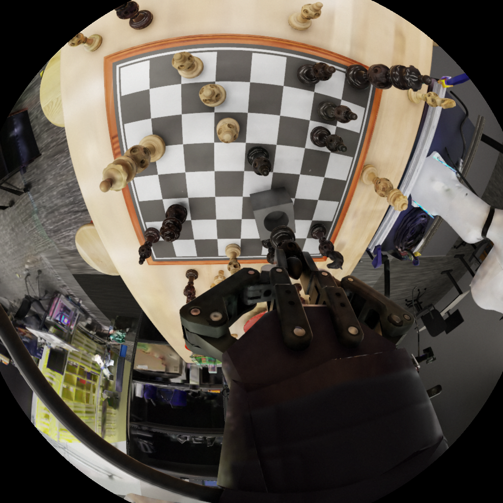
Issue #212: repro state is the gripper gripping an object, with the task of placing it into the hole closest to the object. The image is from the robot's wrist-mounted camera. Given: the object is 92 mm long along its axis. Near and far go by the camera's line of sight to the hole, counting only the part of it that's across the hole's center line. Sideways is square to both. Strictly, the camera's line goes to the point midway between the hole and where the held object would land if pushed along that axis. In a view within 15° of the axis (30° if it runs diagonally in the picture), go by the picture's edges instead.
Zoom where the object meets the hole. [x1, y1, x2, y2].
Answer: [230, 170, 380, 320]
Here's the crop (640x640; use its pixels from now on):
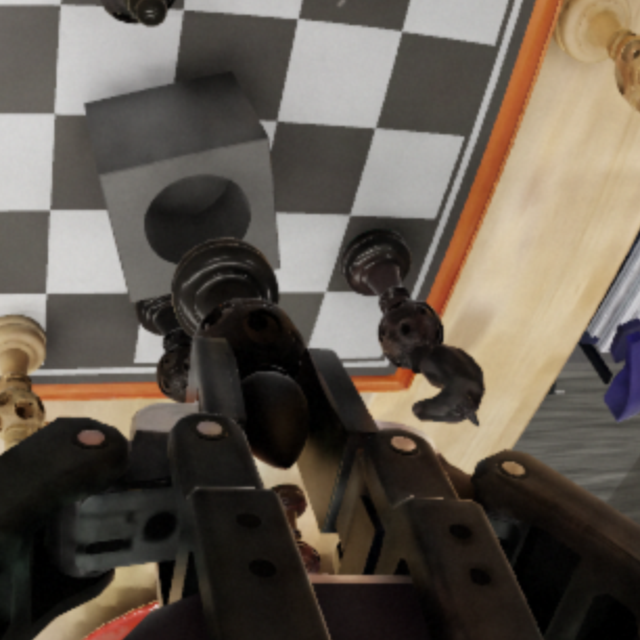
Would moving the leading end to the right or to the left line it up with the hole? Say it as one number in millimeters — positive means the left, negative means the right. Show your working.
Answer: Leading end at (221, 286), hole at (198, 221)
Gap along the axis ≈ 31.6 mm
Pushed straight in, it lands at (199, 220)
Its miss has a component of 1.2 px to the right
Scale that way ≈ 3.25 px/mm
Offset = 1.2 / 3.25 = 0.4 mm
Answer: +0.4
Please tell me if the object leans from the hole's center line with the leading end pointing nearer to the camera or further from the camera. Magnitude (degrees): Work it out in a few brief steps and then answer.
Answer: If it were straight, the object would be seen about 42° from end-on
It's seen about 22° from end-on
Its tail end leans 42 - 22 = 20° nearer to the camera, so its leading end points further from the camera
Answer: Further, 20 degrees
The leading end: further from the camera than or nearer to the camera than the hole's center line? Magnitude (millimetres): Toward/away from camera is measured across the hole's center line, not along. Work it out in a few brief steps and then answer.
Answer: Leading end at (221, 286), hole at (198, 221)
Gap along the axis ≈ 31.6 mm
Pushed straight in, it lands at (199, 220)
Its miss has a component of 1.0 px nearer to the camera
Scale that way ≈ 2.6 px/mm
Offset = 1.0 / 2.6 = 0.4 mm
Answer: Nearer, 0.4 mm
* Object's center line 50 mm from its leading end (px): (248, 367)
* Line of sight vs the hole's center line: 38 degrees
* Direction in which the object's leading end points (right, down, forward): [0.02, -0.42, 0.91]
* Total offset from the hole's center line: 0.5 mm
